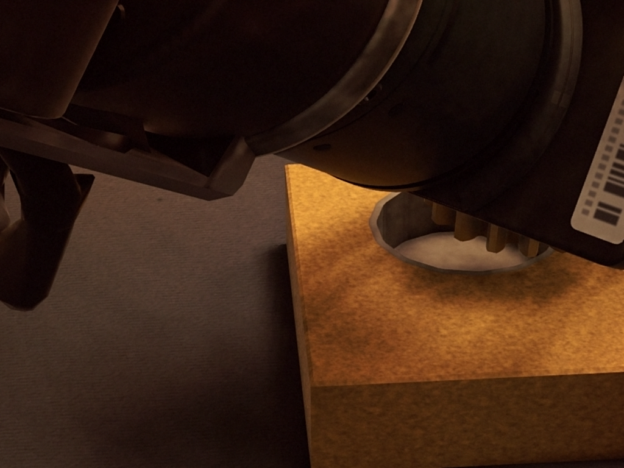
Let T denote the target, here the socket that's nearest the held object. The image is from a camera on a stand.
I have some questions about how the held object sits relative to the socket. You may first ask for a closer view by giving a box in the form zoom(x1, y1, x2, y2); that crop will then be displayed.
zoom(244, 88, 624, 468)
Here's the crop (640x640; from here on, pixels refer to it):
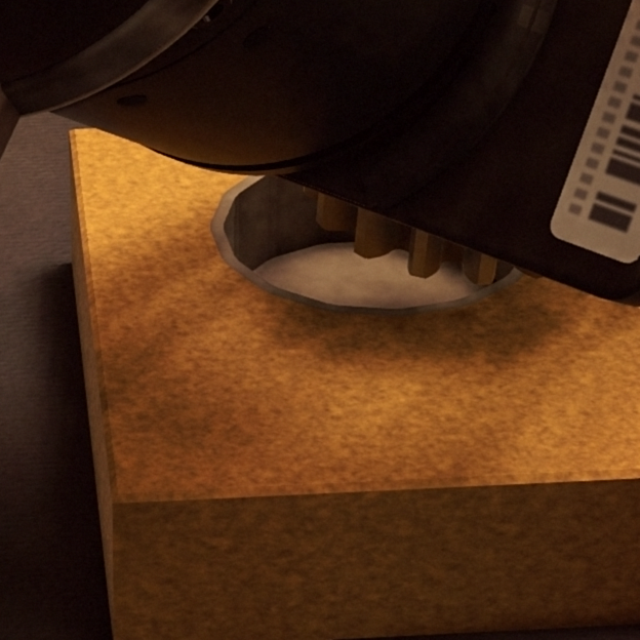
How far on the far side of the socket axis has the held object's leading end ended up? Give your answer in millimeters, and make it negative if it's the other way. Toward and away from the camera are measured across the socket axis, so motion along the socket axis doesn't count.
-10
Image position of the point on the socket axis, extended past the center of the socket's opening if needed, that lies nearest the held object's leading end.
[378, 161]
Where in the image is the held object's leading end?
[457, 201]
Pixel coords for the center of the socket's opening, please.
[376, 227]
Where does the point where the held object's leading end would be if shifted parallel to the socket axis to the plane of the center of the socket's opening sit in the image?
[453, 268]
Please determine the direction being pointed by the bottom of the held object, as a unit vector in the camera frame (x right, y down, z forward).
[-0.05, 0.84, 0.54]
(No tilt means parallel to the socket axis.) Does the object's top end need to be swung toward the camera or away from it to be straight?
The top end needs to be swung away from the camera.
